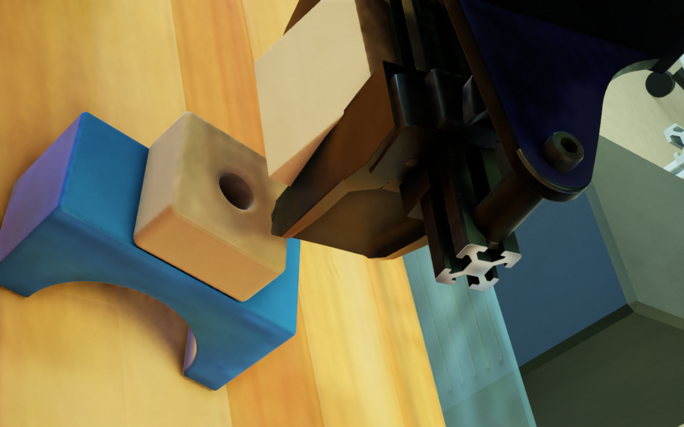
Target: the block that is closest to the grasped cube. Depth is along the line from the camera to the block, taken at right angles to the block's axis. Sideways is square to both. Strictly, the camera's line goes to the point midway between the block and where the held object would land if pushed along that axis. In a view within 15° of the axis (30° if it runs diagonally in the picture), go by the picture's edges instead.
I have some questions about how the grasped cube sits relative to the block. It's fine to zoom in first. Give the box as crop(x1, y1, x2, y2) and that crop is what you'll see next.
crop(140, 40, 460, 360)
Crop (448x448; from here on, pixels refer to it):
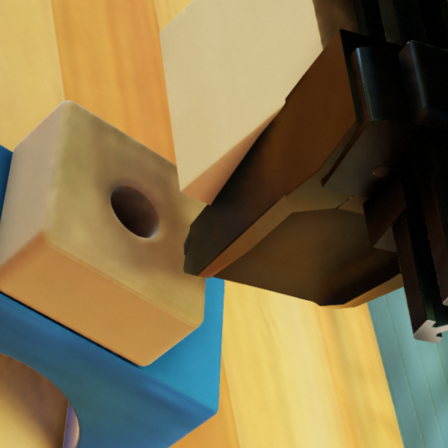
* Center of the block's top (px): (135, 208)
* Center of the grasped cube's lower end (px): (245, 145)
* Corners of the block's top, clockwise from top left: (65, 91), (214, 184), (207, 328), (43, 235)
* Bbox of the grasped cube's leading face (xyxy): [158, 31, 333, 259]
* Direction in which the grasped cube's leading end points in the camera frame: [-0.67, 0.51, 0.54]
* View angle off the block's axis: 53.9°
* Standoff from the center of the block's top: 20 mm
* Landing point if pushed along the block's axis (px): (157, 219)

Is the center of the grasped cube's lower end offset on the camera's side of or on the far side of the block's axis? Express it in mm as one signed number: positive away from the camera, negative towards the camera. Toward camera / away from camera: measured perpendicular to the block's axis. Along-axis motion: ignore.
3

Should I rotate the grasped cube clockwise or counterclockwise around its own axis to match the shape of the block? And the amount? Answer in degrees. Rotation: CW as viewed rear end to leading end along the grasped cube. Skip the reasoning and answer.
Clockwise, 11.5°

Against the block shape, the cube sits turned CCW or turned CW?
CCW
